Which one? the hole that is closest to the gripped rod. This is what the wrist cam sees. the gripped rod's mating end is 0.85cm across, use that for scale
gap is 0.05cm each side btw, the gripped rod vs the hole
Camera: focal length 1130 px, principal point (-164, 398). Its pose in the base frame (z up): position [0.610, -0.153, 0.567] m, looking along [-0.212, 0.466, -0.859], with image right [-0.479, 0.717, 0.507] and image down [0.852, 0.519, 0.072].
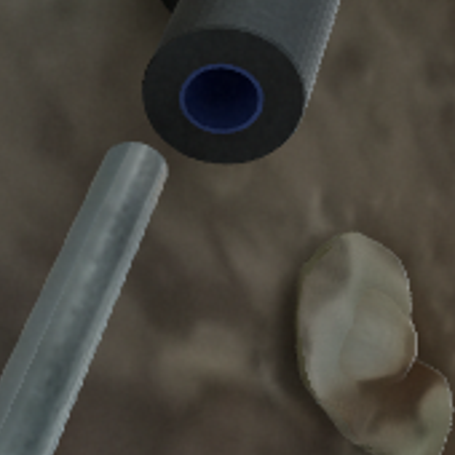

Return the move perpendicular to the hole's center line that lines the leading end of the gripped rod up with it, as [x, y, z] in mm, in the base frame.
[-2.2, 2.3, 7.6]

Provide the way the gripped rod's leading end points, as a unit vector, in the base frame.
[-0.93, 0.18, -0.32]

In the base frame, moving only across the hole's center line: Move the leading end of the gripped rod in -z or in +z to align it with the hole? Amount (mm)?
+z, 7.6 mm

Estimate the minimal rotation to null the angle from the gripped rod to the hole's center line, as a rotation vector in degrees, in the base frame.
[0, 0, 0]

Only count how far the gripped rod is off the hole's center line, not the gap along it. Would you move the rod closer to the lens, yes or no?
Yes

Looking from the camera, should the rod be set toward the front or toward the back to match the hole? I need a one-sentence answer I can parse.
It should be set toward the front.
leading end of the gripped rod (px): (136, 164)
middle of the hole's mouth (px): (220, 99)
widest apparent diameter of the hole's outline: 74 px
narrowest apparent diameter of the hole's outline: 61 px
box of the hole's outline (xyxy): [184, 68, 258, 129]
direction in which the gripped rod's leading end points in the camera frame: [0.41, -0.72, 0.56]
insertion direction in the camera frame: [0.42, -0.71, 0.56]
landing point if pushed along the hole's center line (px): (160, 110)
